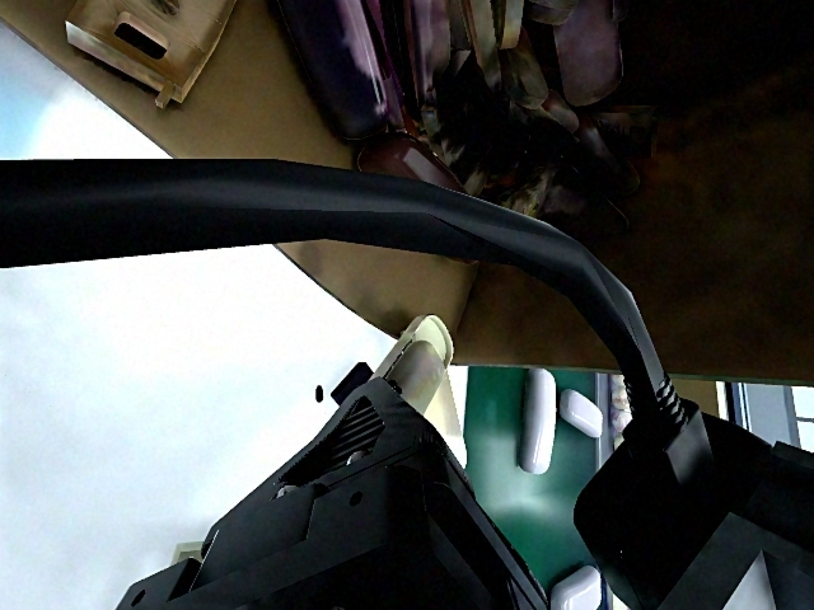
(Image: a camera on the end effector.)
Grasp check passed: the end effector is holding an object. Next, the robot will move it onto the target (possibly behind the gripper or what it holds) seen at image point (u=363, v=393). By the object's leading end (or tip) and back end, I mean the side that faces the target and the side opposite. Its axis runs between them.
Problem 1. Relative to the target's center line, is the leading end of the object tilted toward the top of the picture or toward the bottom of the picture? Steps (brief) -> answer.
Leading end at (391, 396)
10 mm back along its center line: (406, 397)
If it were straight, that would be at (405, 399)
The difference has a component of 2.0 px toward the top of the picture
At about 2.18 px/mm, that's 2.0 / 2.18 = 0.9 mm
Its back end leans asin(0.9 / 10) = 5° that way, so its leading end points toward the bottom of the picture
So: Down
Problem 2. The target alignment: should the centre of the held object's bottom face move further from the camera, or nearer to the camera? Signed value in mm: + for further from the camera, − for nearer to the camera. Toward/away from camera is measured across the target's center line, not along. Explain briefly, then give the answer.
Leading end at (391, 396), target at (363, 393)
Gap along the axis ≈ 30.0 mm
Pushed straight on, it lands at (356, 391)
Its miss has a component of 7.3 px nearer to the camera
Scale that way ≈ 1.44 px/mm
Offset = 7.3 / 1.44 = 5.1 mm
So: 5.1
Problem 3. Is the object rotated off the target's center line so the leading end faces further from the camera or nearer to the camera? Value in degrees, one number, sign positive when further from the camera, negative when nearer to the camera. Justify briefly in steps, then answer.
Leading end at (391, 396)
10 mm back along its center line: (406, 397)
If it were straight, that would be at (405, 399)
The difference has a component of 0.9 px further from the camera
At about 1.52 px/mm, that's 0.9 / 1.52 = 0.6 mm
Its back end leans asin(0.6 / 10) = 3° that way, so its leading end points nearer to the camera
So: -3
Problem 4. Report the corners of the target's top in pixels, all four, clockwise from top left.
(366, 360), (388, 391), (361, 428), (335, 396)
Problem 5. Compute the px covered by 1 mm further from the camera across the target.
1.4
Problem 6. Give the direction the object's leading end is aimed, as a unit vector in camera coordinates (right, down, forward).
[-0.74, 0.17, 0.65]
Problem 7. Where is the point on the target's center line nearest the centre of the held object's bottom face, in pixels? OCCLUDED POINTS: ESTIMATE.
(398, 399)
